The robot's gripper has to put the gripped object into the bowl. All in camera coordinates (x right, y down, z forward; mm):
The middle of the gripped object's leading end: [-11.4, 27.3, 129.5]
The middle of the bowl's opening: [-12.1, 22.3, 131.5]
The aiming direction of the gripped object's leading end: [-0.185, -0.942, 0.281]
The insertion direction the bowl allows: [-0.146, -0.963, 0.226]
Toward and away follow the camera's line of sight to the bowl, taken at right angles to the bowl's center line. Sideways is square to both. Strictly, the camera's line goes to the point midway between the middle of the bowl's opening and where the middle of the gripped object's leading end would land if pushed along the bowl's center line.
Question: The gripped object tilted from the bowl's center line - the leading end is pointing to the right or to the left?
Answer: Left
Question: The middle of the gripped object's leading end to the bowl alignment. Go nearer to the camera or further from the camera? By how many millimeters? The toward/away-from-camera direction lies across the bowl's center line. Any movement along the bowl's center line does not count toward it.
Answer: Further, 0.9 mm
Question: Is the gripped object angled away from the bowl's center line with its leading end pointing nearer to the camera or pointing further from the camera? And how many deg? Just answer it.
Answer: Further, 4°
